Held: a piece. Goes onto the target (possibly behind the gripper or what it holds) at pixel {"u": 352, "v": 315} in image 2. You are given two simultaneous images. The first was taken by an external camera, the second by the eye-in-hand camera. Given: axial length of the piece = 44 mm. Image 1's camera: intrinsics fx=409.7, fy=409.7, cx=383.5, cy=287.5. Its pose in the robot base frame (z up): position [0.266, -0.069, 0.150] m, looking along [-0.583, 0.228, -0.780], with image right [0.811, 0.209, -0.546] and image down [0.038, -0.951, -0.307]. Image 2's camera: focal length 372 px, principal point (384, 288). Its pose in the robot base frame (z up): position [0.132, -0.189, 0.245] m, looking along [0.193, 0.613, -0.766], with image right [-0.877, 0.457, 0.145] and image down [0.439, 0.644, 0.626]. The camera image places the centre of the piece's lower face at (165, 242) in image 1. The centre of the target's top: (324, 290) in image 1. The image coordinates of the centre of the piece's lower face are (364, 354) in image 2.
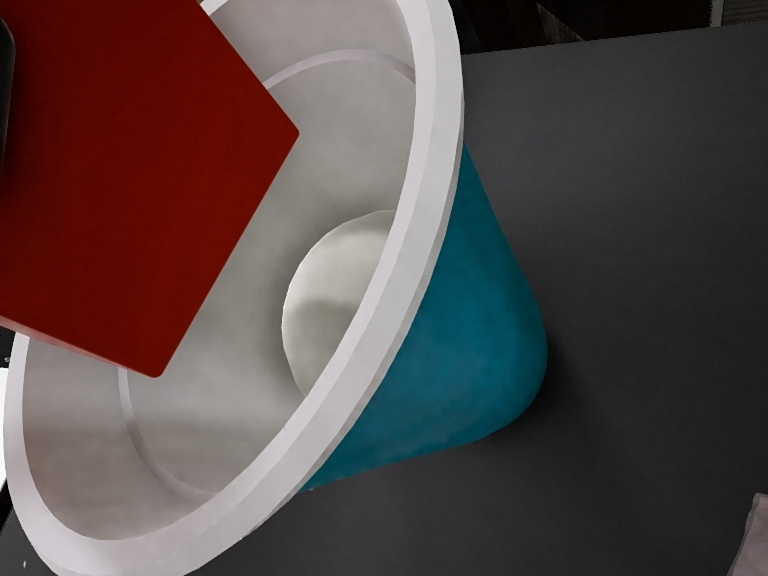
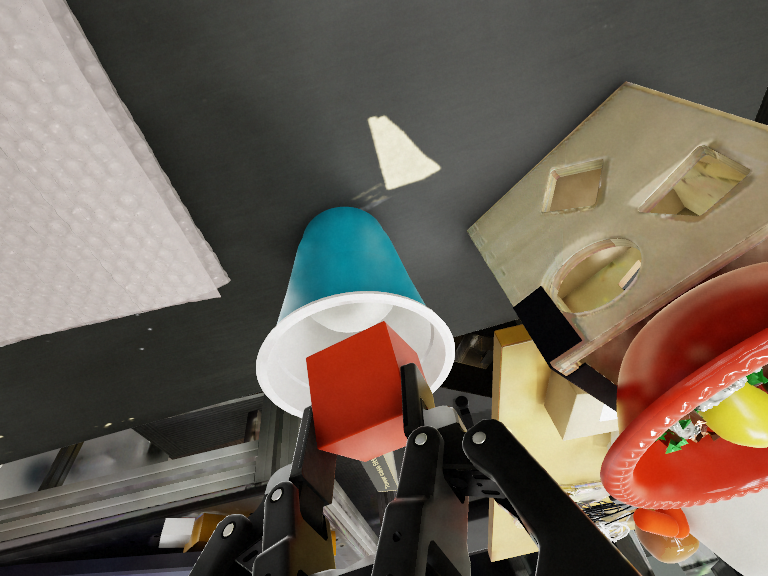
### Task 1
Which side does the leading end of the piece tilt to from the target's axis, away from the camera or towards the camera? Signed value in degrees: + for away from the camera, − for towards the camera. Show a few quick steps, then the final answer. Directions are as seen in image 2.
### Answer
Leading end at (364, 354)
30 mm back along its center line: (377, 410)
If it were straight, that would be at (371, 405)
The difference has a component of 7.8 px away from the camera
At about 1.23 px/mm, that's 7.8 / 1.23 = 6.3 mm
Its tail end leans asin(6.3 / 30) = 12° that way, so its leading end points towards the camera
Answer: -12
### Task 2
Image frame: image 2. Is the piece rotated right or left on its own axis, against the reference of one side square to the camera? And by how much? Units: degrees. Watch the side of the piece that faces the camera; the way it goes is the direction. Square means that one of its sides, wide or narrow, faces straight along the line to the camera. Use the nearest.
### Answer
Left, 21 degrees
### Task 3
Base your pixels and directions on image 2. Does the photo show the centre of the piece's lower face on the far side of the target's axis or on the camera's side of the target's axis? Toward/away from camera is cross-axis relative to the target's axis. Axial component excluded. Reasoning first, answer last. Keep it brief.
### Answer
Image 2: leading end at (364, 354), target at (352, 315)
Image 1: leading end at (165, 242), target at (324, 290)
Let g be the gap along the axis, d the offset away from image 2's camera, and s the offset to the right in image 2
s ≈ 3.8 mm
In image 2 it looks 20.8 mm out along the axis: 0.69 g + 0.73 d - 0.01 s = 20.8
In image 1 it looks 4.0 mm across the axis (down is positive): -0.99 d - 0.17 s = 4.0
Solving: g = 35.2 mm, d = -4.7 mm
Answer: Camera's side
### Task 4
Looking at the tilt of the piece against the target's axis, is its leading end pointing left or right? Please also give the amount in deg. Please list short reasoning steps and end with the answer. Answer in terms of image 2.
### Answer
Leading end at (364, 354)
30 mm back along its center line: (377, 410)
If it were straight, that would be at (371, 405)
The difference has a component of 5.6 px right
At about 2.17 px/mm, that's 5.6 / 2.17 = 2.6 mm
Its tail end leans asin(2.6 / 30) = 5° that way, so its leading end points left
Answer: Left, 5 degrees
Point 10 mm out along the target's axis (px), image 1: (294, 276)
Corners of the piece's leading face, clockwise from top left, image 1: (167, 167), (303, 132), (161, 381), (41, 341)
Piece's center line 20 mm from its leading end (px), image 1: (44, 158)
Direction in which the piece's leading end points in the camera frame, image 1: [0.48, 0.52, 0.71]
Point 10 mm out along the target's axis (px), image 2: (354, 327)
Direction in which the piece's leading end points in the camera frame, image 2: [-0.24, -0.76, 0.60]
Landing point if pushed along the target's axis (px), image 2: (358, 309)
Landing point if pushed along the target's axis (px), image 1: (305, 299)
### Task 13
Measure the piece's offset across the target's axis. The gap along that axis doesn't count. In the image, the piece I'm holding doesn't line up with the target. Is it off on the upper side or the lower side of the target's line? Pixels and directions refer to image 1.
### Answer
lower
